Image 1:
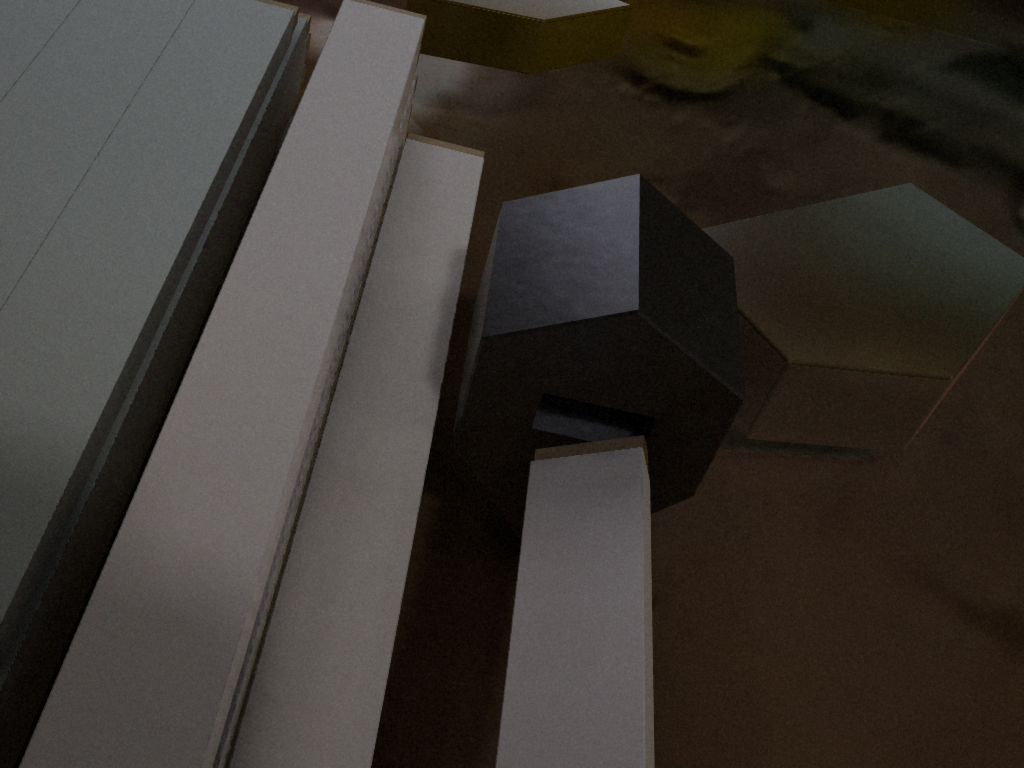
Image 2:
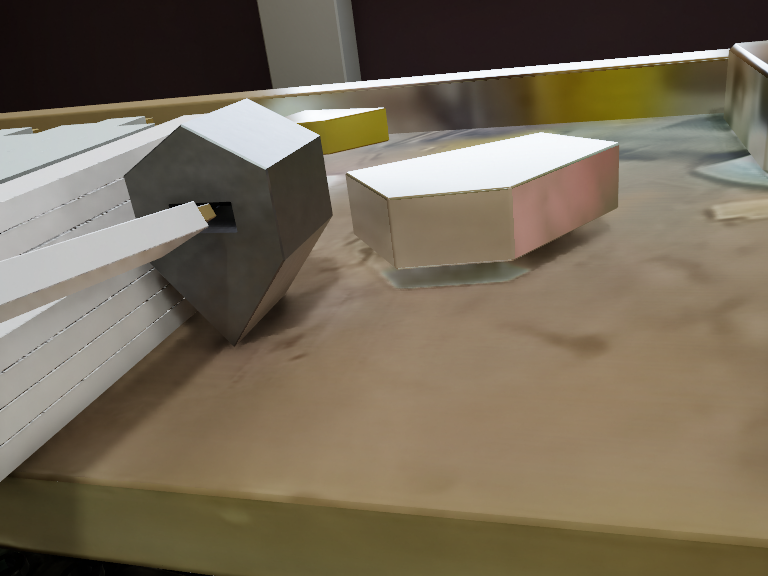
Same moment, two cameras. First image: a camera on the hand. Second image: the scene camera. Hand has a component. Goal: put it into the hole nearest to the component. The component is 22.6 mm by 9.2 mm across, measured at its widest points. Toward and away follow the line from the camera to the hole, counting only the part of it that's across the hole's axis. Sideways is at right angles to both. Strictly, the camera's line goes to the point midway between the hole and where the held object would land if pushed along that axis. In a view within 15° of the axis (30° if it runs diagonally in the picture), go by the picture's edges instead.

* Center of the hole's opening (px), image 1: (593, 423)
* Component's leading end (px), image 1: (591, 450)
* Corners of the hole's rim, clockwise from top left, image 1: (543, 392), (656, 418), (641, 452), (531, 428)
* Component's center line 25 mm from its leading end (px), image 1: (587, 534)
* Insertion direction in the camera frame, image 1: [0.08, -0.69, 0.72]
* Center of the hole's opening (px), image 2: (202, 218)
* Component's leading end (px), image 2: (189, 225)
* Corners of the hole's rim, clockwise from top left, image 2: (168, 204), (230, 201), (237, 232), (176, 233)
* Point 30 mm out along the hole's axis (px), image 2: (152, 250)
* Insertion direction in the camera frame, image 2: [0.28, -0.42, 0.86]
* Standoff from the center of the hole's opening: 8.2 mm
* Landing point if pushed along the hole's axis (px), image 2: (201, 217)
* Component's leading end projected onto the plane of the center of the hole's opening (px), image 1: (592, 422)

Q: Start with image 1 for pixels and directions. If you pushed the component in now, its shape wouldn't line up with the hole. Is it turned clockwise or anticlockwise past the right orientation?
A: It's turned anticlockwise past it.

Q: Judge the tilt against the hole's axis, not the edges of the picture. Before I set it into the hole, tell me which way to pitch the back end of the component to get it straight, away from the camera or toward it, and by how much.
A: Away from the camera by 7.8°
